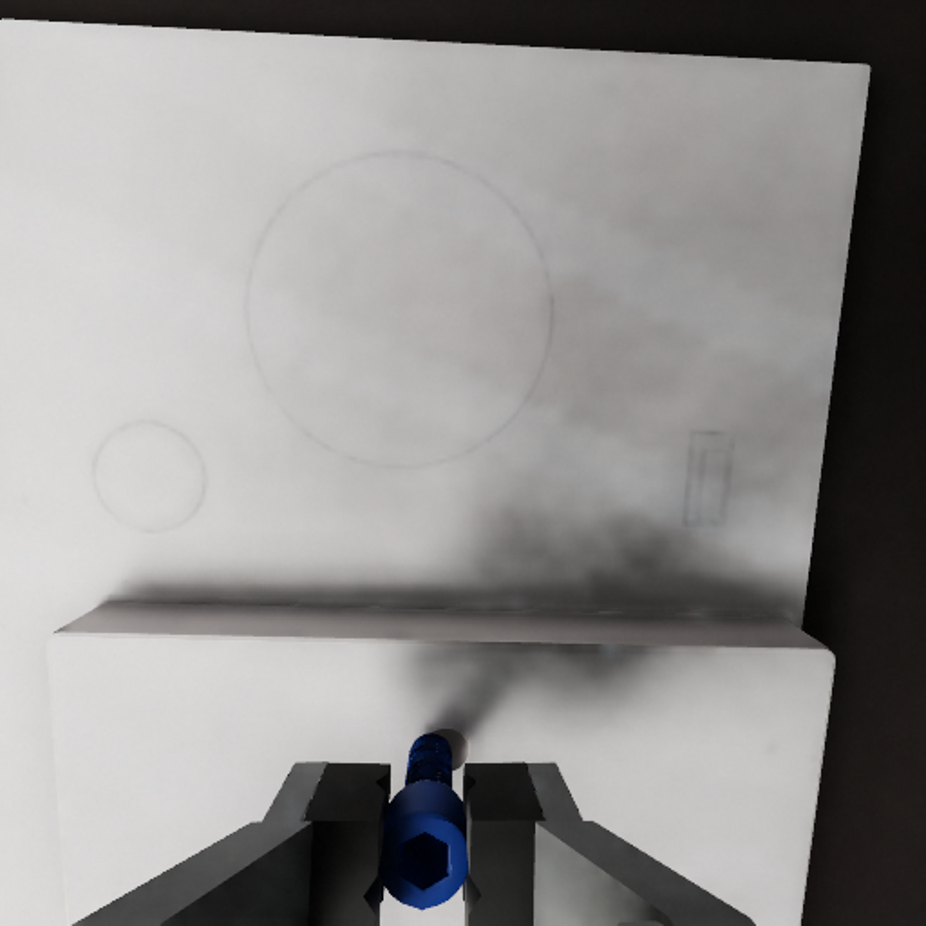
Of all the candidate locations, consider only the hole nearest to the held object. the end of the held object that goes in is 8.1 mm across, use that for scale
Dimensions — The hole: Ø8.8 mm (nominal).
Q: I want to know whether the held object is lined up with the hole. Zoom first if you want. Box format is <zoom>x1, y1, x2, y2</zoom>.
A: <zoom>300, 626, 600, 926</zoom>
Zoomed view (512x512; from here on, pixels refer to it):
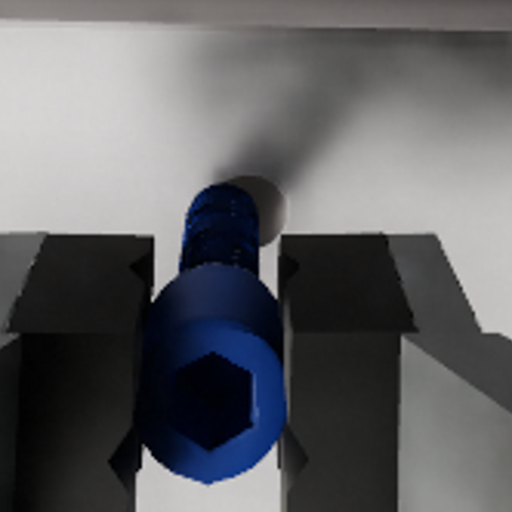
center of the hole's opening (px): (247, 213)
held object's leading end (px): (222, 217)
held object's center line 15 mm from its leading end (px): (217, 299)
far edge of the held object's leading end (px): (220, 255)
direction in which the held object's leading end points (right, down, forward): [-0.03, 0.07, 1.00]
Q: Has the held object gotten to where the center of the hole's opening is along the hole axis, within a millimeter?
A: yes
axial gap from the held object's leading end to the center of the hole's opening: 1.0 mm
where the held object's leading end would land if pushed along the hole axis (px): (222, 211)
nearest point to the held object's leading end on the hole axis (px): (247, 219)
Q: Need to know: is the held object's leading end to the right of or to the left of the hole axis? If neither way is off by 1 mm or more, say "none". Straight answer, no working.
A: left
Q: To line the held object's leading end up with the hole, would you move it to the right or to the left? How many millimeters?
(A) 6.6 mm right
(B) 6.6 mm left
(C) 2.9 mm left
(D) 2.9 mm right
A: D
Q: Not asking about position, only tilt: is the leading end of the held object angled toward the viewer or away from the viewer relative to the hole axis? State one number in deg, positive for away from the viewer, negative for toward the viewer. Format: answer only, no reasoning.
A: 10.9
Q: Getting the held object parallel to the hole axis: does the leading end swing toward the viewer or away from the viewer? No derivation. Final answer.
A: toward
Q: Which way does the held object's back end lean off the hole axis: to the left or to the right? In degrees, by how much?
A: 0.2° right
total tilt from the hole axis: 10.9°
